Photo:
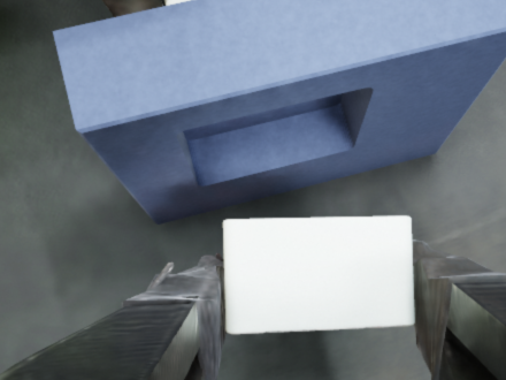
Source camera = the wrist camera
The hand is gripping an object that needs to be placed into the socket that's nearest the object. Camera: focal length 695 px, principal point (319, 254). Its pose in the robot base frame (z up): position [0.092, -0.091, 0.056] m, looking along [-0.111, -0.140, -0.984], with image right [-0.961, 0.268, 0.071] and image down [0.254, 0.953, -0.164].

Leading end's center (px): (309, 224)
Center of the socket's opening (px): (276, 142)
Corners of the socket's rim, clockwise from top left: (174, 133), (375, 84), (353, 149), (199, 187)
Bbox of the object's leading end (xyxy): [222, 214, 414, 232]
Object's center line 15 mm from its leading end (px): (311, 294)
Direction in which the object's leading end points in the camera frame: [-0.03, -1.00, 0.04]
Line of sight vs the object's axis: 85°
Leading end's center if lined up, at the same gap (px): (302, 235)
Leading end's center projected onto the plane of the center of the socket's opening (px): (281, 125)
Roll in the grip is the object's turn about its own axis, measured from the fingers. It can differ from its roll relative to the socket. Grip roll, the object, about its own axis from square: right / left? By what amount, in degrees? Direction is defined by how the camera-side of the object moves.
4° right
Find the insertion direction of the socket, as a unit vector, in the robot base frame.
[0.00, -1.00, 0.00]
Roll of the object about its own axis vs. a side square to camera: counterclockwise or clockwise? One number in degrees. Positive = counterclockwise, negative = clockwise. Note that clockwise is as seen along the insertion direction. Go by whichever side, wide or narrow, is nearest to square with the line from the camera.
-7
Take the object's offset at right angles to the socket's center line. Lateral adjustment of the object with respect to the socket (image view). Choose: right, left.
Left
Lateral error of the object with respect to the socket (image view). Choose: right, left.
Right
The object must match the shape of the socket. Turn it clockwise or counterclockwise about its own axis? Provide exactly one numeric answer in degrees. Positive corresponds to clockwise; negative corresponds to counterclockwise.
-3
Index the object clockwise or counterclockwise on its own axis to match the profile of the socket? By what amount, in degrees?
3° counterclockwise
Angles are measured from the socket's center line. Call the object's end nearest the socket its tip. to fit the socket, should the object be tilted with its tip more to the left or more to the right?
left
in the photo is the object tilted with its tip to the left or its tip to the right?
right
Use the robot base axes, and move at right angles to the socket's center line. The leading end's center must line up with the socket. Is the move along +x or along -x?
+x
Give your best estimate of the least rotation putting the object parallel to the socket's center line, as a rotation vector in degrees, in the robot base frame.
[7, 0, 13]
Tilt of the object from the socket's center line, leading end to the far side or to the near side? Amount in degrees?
6° to the near side
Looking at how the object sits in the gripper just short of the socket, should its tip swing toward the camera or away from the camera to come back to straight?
Its tip should swing 6° away from the camera.
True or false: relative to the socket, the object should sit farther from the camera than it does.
True
